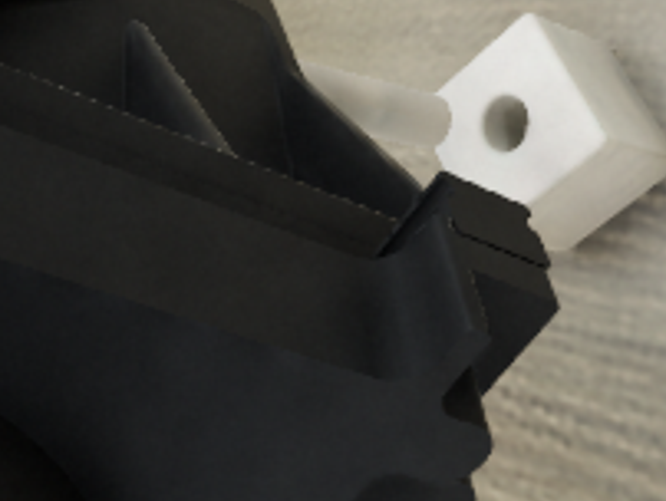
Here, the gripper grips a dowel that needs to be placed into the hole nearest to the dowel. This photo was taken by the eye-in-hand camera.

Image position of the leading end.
(433, 122)
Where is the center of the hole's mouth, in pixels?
(503, 122)
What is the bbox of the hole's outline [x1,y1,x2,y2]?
[479, 93, 527, 152]
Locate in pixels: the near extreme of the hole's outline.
(526, 128)
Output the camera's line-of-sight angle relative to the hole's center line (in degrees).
36
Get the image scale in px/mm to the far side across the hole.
4.6
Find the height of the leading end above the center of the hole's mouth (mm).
15.5
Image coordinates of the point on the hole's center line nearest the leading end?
(449, 108)
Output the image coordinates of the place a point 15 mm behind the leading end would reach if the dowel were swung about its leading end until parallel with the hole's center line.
(375, 107)
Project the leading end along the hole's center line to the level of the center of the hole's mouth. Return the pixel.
(487, 136)
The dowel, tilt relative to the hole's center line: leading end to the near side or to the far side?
Near side
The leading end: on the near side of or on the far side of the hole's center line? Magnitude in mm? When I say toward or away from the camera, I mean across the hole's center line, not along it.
2.6 mm to the far side
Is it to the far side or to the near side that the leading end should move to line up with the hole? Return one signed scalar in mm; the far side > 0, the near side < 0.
-2.6
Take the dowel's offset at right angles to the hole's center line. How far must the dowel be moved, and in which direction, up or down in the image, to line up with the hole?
2.9 mm up
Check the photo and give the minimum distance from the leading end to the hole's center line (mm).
3.9
